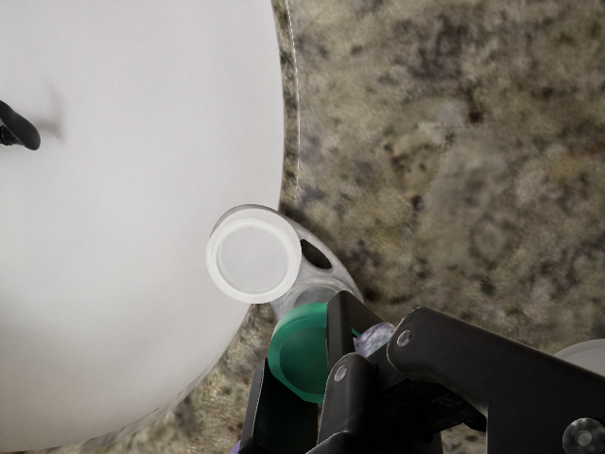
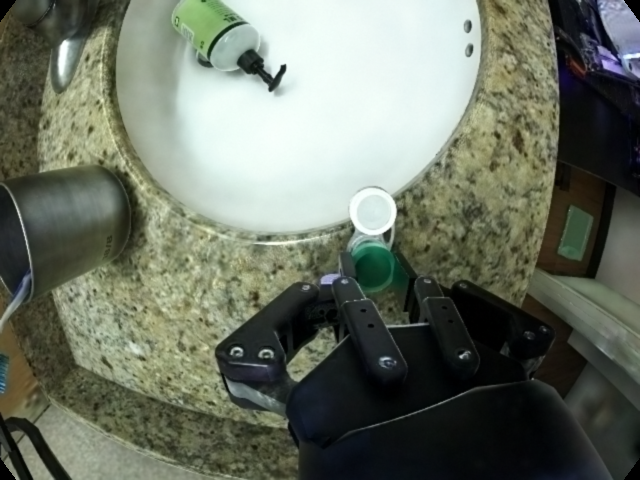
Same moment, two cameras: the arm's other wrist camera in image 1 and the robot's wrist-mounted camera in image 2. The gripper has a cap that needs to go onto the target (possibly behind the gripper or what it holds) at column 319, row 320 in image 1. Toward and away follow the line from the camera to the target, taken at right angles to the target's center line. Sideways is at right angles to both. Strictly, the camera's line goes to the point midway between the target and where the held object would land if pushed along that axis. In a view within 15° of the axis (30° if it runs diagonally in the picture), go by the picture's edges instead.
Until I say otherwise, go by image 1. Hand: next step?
Shift the cap 1 mm left and 2 mm towards the camera. Then push it straight on.
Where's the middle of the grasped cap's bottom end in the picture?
(319, 345)
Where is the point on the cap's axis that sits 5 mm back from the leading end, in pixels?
(318, 354)
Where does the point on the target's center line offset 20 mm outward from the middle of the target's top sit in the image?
(315, 352)
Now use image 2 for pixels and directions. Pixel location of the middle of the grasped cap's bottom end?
(370, 265)
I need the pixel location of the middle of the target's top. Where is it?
(369, 255)
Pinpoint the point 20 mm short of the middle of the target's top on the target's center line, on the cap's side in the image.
(374, 266)
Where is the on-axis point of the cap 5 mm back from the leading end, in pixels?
(371, 268)
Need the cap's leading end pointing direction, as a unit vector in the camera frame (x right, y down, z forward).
[0.01, -0.26, 0.96]
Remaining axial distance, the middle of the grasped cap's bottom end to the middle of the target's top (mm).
12 mm
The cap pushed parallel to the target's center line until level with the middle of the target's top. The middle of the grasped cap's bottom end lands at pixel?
(367, 259)
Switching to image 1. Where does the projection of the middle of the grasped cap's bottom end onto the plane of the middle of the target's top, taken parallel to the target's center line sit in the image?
(321, 326)
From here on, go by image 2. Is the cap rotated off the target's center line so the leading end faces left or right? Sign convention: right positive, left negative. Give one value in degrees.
0
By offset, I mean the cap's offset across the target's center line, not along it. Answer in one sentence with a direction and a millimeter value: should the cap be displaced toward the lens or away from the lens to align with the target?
It should be displaced 2 mm toward the lens.
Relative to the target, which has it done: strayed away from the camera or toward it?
away
